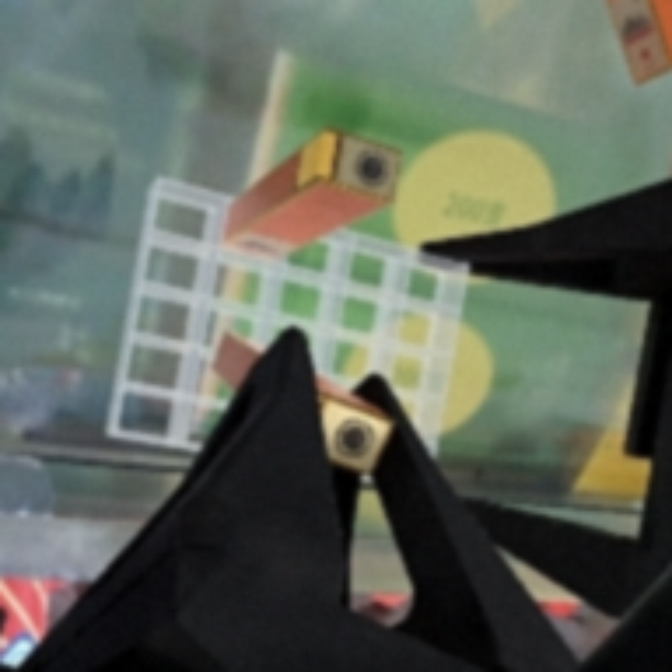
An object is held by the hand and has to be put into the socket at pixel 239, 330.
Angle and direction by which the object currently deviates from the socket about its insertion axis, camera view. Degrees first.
9° clockwise

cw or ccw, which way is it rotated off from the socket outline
cw

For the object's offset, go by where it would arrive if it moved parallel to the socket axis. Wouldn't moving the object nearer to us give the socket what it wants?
No

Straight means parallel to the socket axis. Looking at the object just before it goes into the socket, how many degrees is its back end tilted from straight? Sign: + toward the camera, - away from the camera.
+7°

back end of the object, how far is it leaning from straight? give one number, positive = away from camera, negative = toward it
-7°

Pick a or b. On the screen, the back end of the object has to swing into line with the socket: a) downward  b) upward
b

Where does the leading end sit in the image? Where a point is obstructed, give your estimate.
(246, 361)

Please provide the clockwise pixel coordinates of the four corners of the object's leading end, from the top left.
(225, 329), (284, 353), (268, 391), (209, 369)

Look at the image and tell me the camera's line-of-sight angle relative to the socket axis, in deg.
17 degrees

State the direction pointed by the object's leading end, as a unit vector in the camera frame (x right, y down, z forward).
[-0.25, -0.26, 0.93]

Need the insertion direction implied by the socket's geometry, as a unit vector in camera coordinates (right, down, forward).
[-0.34, -0.06, 0.94]

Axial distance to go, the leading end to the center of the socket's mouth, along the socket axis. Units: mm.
Hard to tell at this size: about 2 to 26 mm. A closer look would help.

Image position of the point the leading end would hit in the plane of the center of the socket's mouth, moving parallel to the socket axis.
(236, 362)

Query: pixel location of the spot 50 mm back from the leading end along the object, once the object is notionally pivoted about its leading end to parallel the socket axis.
(316, 350)
